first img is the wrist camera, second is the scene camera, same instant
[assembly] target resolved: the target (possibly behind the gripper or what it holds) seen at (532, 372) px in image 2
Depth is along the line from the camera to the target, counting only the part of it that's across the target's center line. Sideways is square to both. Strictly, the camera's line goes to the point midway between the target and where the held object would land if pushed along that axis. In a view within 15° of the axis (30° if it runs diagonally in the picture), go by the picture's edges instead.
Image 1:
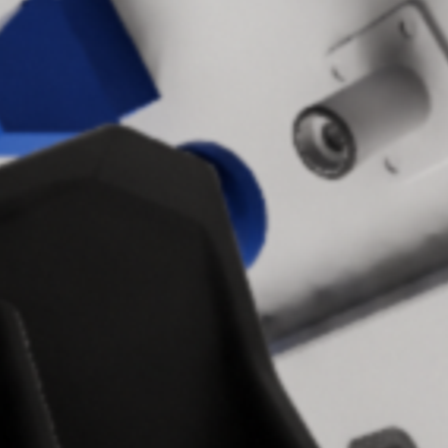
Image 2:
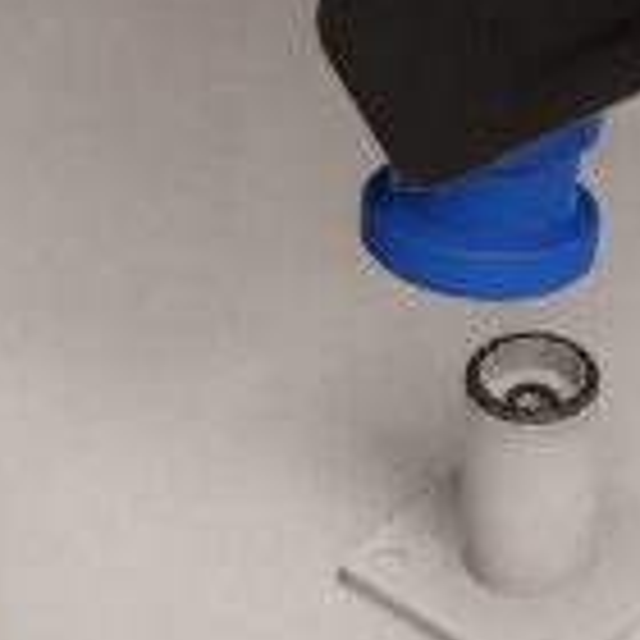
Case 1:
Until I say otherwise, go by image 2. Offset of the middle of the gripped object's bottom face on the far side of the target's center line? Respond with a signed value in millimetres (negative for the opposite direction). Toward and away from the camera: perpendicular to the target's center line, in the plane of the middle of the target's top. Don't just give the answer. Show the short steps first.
Image 2: leading end at (477, 247), target at (532, 372)
Image 1: leading end at (209, 209), target at (321, 144)
Let g be the gap along the axis, d the offset away from image 2's camera, and s the offset to the right in image 2
s ≈ -3.5 mm
In image 2 it looks 7.6 mm out along the axis: 0.75 g + 0.66 d = 7.6
In image 1 it looks 13.3 mm out along the axis: 0.7 g - 0.54 d - 0.46 s = 13.3
Solving: g = 13.6 mm, d = -4.0 mm
So: -4.0
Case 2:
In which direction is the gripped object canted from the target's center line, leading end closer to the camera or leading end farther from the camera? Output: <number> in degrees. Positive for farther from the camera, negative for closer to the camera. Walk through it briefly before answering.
Leading end at (477, 247)
10 mm back along its center line: (494, 101)
If it were straight, that would be at (479, 120)
The difference has a component of 23.5 px farther from the camera
At about 10.63 px/mm, that's 23.5 / 10.63 = 2.2 mm
Its tail end leans asin(2.2 / 10) = 13° that way, so its leading end points closer to the camera
So: -13
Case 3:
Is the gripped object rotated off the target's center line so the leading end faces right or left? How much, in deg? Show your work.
Leading end at (477, 247)
10 mm back along its center line: (494, 101)
If it were straight, that would be at (479, 120)
The difference has a component of 14.7 px right
At about 16.59 px/mm, that's 14.7 / 16.59 = 0.9 mm
Its tail end leans asin(0.9 / 10) = 5° that way, so its leading end points left
So: 5 degrees left
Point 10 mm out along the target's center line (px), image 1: (262, 179)
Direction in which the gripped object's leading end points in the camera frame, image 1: [0.50, -0.06, 0.86]
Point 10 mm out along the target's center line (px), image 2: (535, 249)
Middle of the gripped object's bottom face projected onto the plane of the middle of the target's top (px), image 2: (474, 414)
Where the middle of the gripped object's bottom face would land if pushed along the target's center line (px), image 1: (291, 161)
